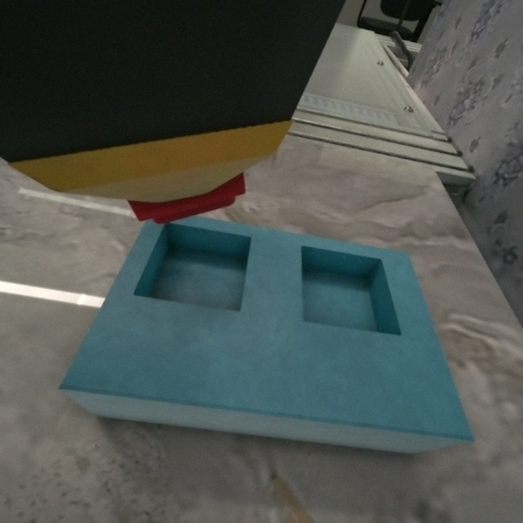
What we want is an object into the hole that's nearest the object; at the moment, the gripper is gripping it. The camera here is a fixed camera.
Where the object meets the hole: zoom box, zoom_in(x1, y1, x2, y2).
zoom_in(60, 130, 320, 390)
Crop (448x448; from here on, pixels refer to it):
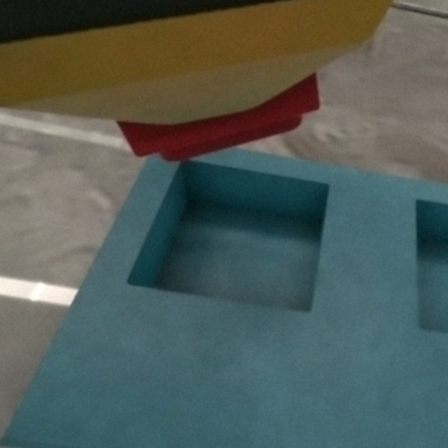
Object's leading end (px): (222, 102)
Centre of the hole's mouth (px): (240, 227)
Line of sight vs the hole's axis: 39°
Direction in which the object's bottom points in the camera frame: [0.04, 0.58, 0.81]
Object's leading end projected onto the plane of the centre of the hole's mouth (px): (226, 182)

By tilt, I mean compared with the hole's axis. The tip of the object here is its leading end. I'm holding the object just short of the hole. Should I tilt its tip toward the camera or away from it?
Toward the camera.

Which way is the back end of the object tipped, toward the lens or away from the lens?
Toward the lens

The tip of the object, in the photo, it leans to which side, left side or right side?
right

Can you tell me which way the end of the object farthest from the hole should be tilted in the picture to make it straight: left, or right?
Right

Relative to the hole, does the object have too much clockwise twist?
No.

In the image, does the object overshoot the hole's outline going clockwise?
No.

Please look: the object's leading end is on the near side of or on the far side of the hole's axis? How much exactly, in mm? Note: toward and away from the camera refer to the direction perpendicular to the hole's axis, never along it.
Far side, 13.6 mm

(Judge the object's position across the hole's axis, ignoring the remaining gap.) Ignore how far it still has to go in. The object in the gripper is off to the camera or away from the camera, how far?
Away from the camera, 13.6 mm.

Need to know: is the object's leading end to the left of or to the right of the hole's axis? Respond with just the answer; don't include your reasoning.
Left

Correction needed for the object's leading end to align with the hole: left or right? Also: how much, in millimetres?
Right, 2.6 mm
